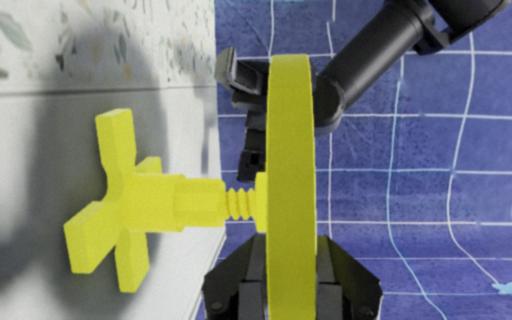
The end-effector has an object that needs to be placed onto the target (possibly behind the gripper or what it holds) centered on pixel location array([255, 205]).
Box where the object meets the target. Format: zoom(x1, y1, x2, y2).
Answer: zoom(240, 140, 340, 240)
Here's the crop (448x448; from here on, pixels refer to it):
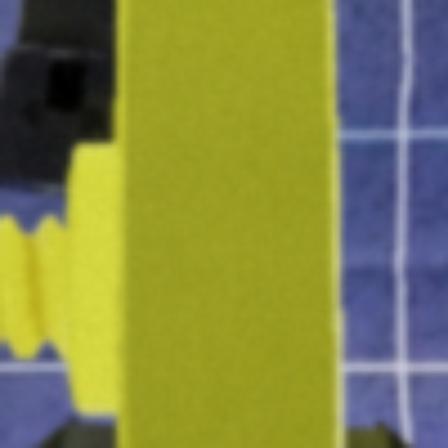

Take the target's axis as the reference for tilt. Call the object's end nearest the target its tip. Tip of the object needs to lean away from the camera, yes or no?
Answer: No
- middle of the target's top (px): (67, 295)
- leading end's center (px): (78, 277)
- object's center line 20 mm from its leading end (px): (209, 277)
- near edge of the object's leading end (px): (64, 276)
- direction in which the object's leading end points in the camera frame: [-1.00, 0.01, 0.10]
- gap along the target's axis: 0.17 cm
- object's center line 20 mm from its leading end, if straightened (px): (209, 279)
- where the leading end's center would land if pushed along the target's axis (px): (67, 277)
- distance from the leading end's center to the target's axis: 0.34 cm
